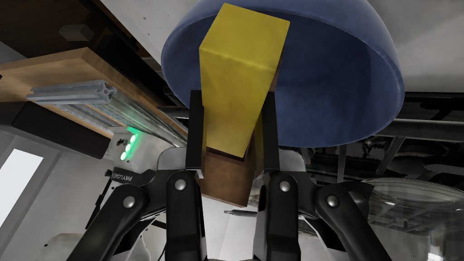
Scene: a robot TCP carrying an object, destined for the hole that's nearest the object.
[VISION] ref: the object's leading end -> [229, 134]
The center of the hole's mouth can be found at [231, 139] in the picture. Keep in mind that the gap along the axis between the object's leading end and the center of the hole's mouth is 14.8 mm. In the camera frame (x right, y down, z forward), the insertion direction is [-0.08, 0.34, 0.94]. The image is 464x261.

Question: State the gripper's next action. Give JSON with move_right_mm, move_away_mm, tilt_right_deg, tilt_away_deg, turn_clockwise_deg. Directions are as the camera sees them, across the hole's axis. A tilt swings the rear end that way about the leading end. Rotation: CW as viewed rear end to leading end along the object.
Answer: {"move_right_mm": 1.7, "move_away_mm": 2.3, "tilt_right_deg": 1, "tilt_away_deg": -7, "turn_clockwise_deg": -3}

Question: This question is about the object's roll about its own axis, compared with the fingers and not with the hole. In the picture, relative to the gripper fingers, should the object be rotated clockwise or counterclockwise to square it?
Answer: It should be rotated counterclockwise.

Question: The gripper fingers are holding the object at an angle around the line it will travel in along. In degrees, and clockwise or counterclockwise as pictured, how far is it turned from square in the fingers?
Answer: 18 degrees, clockwise

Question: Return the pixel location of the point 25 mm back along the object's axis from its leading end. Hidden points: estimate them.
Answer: [233, 115]

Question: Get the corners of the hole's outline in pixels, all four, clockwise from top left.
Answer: [218, 117], [253, 127], [244, 162], [207, 151]

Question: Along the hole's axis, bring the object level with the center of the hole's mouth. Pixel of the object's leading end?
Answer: [228, 141]

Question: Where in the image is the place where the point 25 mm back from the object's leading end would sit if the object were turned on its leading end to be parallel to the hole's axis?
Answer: [233, 120]
